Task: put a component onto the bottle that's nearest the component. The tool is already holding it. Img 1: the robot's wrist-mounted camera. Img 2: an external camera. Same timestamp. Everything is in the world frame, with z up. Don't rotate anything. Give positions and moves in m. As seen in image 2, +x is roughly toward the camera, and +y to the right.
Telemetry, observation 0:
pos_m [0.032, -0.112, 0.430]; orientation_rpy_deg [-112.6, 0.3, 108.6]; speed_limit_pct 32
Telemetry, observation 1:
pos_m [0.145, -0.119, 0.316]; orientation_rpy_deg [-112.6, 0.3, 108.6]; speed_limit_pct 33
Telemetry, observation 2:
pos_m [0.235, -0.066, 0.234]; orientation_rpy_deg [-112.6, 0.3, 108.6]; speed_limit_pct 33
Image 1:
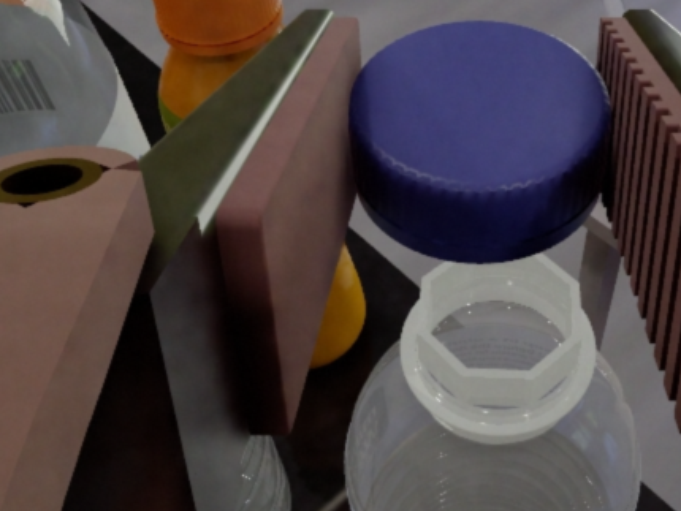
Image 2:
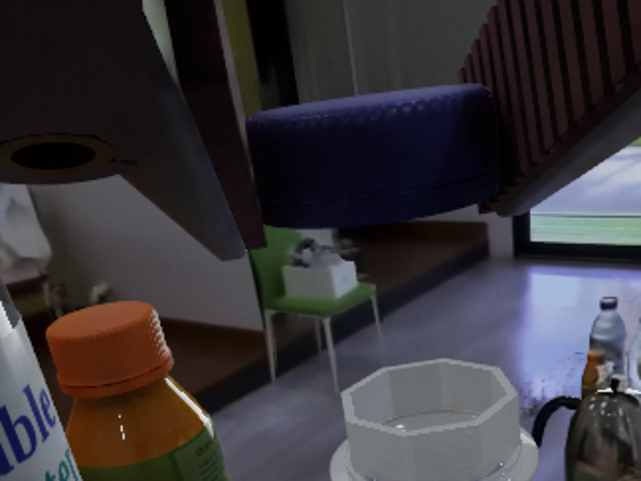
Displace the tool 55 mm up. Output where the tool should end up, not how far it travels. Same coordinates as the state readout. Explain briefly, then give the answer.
Now at [0.235, -0.066, 0.234]
Move by [0.000, 0.000, 0.055]
x: 0.235 + 0.000 = 0.235
y: -0.066 + 0.000 = -0.066
z: 0.234 + 0.055 = 0.289
Answer: [0.235, -0.066, 0.289]

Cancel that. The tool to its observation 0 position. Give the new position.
[0.032, -0.112, 0.430]

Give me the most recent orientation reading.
[-112.6, 0.3, 108.6]
